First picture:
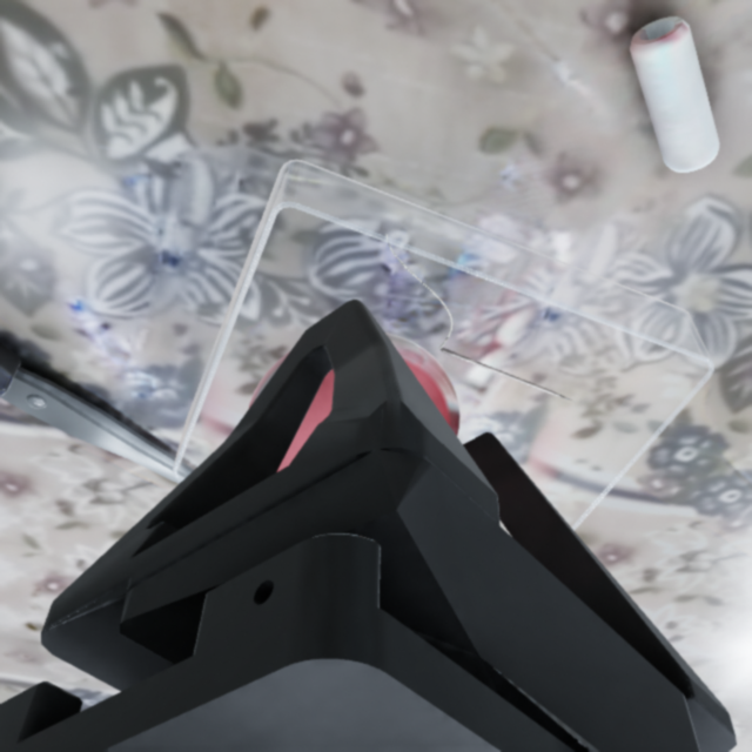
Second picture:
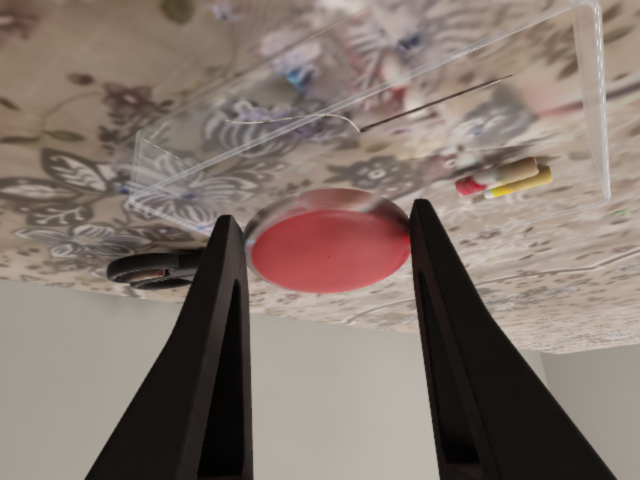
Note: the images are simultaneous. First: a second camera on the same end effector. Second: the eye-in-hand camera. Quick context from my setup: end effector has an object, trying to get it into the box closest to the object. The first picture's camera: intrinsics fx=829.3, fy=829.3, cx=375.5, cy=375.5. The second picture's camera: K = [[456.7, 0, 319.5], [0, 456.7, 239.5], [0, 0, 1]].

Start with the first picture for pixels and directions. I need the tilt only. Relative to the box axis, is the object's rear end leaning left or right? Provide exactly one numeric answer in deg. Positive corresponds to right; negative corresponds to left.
+10

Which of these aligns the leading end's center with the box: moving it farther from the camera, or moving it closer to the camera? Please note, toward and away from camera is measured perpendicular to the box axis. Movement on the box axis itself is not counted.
Farther

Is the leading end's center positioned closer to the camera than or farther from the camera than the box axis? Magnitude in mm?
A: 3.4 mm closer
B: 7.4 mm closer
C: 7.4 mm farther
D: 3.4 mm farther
B

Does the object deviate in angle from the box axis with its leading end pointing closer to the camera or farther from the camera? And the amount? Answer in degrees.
Farther, 7 deg

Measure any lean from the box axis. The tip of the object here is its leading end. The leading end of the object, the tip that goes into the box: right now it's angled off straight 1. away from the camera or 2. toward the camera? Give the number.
1
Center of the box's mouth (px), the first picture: (428, 425)
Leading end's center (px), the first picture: (352, 419)
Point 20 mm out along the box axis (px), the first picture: (431, 487)
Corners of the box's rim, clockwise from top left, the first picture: (280, 201), (716, 365), (529, 578), (173, 478)
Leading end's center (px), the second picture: (327, 239)
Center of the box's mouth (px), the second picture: (385, 201)
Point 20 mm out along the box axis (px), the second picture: (394, 273)
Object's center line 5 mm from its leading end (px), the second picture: (328, 254)
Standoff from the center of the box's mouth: 5.9 mm
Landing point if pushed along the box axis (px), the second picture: (325, 220)
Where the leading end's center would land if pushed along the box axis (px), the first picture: (353, 402)

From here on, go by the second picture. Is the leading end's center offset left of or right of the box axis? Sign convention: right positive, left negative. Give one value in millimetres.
-16.9
